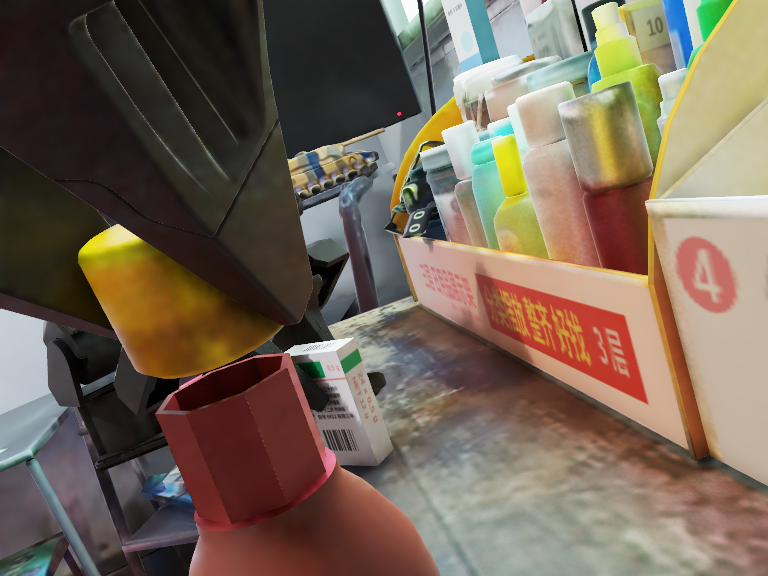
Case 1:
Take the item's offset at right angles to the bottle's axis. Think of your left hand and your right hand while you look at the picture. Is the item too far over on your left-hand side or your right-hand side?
It's too far over on the right-hand side.
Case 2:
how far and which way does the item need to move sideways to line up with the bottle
2 mm left
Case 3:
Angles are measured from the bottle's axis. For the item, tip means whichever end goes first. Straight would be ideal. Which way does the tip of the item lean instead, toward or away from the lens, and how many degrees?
Away from the lens, 10°
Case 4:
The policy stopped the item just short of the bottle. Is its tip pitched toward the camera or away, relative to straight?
Its tip is pitched away from the camera.
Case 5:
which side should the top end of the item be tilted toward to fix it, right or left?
right
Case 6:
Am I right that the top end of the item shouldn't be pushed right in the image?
No
